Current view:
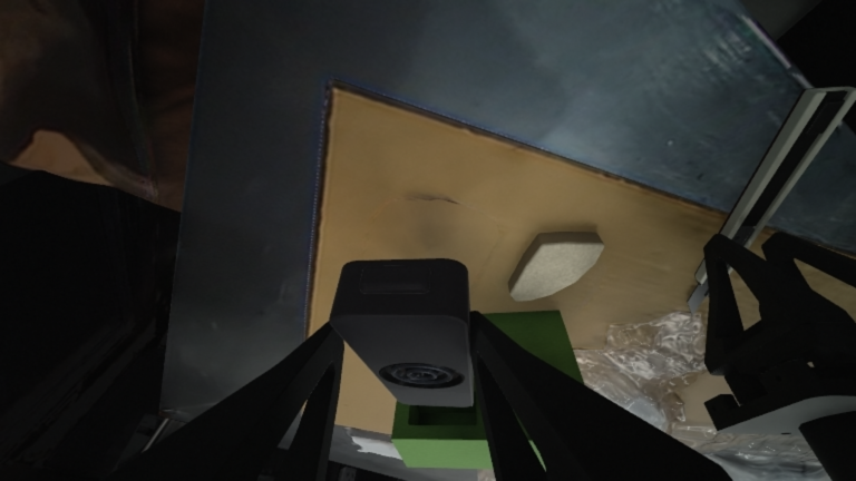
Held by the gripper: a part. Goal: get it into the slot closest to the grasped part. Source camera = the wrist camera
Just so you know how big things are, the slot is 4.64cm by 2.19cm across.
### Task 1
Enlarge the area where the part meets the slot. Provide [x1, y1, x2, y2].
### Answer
[250, 90, 610, 450]
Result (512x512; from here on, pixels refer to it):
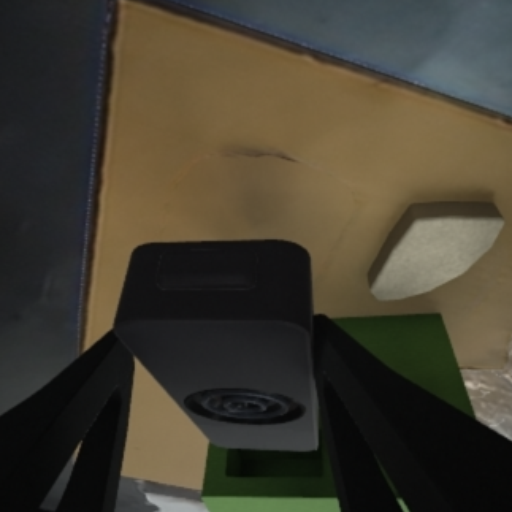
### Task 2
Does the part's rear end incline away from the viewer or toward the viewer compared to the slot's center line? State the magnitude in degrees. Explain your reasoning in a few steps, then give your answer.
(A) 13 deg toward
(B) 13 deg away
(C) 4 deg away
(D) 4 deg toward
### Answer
If it were straight, the part would be seen about 27° from end-on
It's seen about 14° from end-on
Its rear end leans 27 - 14 = 13° toward the viewer, so its leading end points away from the viewer
Answer: A
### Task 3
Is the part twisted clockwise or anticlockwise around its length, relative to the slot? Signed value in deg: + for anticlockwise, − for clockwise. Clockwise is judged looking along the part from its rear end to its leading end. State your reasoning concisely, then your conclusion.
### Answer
Across its leading end, its midline runs from (224, 423) to (310, 426)
Matched to the slot, that would run from (224, 424) to (310, 424)
So it's rolled about 2° clockwise
Answer: -2
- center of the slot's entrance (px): (274, 452)
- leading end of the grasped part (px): (266, 424)
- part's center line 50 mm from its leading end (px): (251, 390)
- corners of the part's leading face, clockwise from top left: (227, 400), (309, 402), (310, 452), (222, 448)
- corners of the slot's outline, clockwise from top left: (229, 430), (321, 429), (323, 477), (224, 476)
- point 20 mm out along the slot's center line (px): (268, 432)
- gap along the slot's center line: 30.0 mm
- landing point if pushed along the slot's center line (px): (275, 455)
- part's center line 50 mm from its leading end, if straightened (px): (248, 358)
